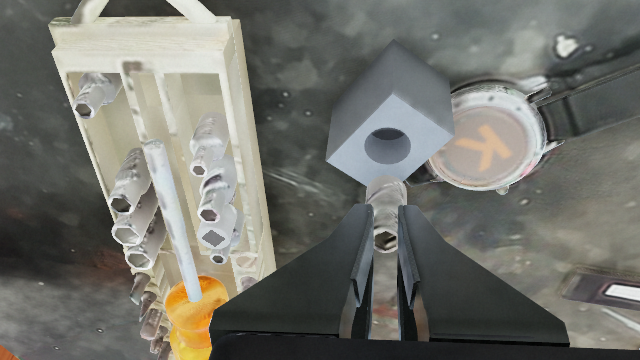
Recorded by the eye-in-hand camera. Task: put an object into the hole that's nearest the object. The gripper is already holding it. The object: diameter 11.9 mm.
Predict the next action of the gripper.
Swing the object's back end 10° away from the camera, pivoting on its leading end. Shift the object 3.0 mm towards the camera. Then slide it straight in.

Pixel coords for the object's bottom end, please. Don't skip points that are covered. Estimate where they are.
(386, 191)

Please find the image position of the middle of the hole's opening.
(387, 146)

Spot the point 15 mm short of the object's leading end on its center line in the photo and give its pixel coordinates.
(385, 219)

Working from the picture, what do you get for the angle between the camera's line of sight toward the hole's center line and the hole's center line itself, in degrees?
38

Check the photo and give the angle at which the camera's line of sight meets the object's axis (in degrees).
32

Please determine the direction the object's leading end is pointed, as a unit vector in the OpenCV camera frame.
[0.10, -0.51, 0.85]

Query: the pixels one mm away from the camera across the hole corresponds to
2.5

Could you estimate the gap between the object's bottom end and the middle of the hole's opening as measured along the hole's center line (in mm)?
18.2

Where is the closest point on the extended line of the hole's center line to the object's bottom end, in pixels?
(386, 183)

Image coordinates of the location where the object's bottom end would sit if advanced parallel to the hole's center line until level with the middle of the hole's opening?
(387, 153)
